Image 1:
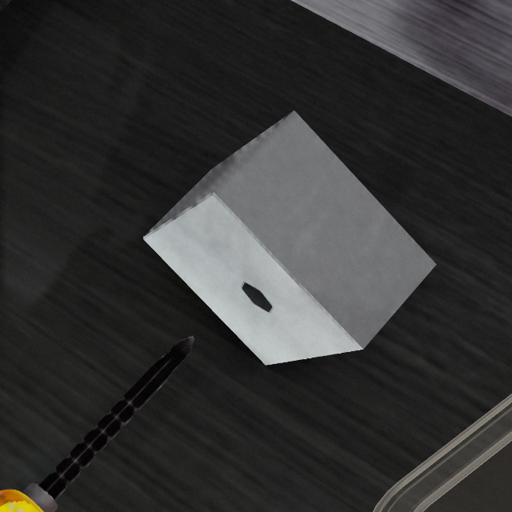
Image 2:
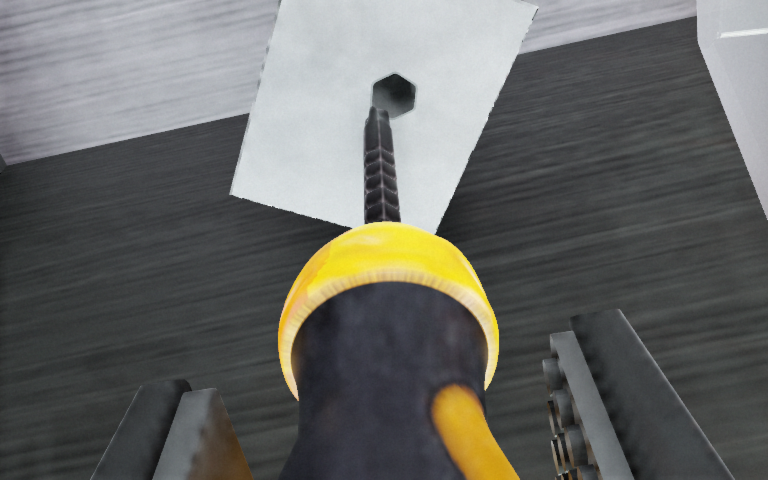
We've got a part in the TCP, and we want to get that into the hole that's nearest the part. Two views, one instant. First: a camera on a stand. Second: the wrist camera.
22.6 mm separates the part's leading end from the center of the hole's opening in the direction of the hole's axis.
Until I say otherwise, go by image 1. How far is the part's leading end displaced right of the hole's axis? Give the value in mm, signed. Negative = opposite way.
-5.4

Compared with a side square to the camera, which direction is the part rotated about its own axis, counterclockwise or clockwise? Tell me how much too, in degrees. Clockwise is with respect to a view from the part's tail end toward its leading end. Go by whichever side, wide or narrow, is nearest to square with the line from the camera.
Clockwise, 9 degrees

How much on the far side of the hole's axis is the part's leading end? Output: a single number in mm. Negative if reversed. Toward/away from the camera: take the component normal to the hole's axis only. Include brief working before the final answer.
Image 1: leading end at (193, 337), hole at (256, 297)
Image 2: leading end at (376, 110), hole at (393, 96)
Let g be the gap along the axis, d the offset away from image 1's camera, and s the offset to the right in image 1
s ≈ -5.4 mm
In image 1 it looks 19.5 mm out along the axis: 0.95 g + 0.32 d = 19.5
In image 2 it looks 2.5 mm out along the axis: 0.39 g + 0.89 d + 0.22 s = 2.5
Solving: g = 22.4 mm, d = -5.7 mm
Final answer: -5.7

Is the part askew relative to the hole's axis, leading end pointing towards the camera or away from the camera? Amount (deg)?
Away, 3 degrees

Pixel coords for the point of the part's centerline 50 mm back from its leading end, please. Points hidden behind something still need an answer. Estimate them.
(63, 475)

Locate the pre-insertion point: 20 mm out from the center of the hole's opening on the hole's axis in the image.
(210, 347)

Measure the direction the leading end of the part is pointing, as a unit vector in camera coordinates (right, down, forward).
[0.63, -0.67, 0.40]

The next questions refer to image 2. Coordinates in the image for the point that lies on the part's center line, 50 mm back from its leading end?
(383, 229)

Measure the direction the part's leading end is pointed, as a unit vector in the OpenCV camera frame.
[-0.03, -0.52, 0.86]

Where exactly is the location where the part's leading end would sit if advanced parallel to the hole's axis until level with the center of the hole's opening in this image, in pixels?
(375, 70)

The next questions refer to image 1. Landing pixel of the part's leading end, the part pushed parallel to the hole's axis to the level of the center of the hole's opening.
(247, 279)

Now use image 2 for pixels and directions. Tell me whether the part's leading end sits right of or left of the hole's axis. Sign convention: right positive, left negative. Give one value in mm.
-4.1
